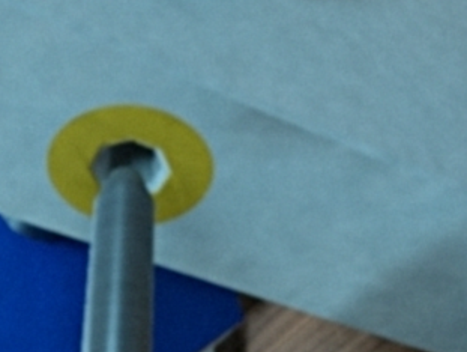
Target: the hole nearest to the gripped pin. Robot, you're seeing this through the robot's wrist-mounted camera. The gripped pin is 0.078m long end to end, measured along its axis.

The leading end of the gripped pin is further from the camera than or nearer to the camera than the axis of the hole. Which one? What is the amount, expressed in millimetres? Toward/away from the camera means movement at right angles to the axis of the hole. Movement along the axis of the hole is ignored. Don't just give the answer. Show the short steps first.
Leading end at [126, 175], hole at [129, 171]
Gap along the axis ≈ 10.3 mm
Pushed straight in, it lands at [130, 124]
Its miss has a component of 46.9 px nearer to the camera
Scale that way ≈ 5.02 px/mm
Offset = 46.9 / 5.02 = 9.3 mm
Answer: 9.3 mm nearer

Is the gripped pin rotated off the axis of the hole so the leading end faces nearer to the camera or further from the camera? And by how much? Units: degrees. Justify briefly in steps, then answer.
Leading end at [126, 175]
20 mm back along its center line: [119, 304]
If it were straight, that would be at [116, 296]
The difference has a component of 8.5 px further from the camera
At about 4.78 px/mm, that's 8.5 / 4.78 = 1.8 mm
Its rear end leans asin(1.8 / 20) = 5° that way, so its leading end points nearer to the camera
Answer: 5° nearer
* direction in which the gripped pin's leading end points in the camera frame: [0.04, -0.86, 0.51]
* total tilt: 5°
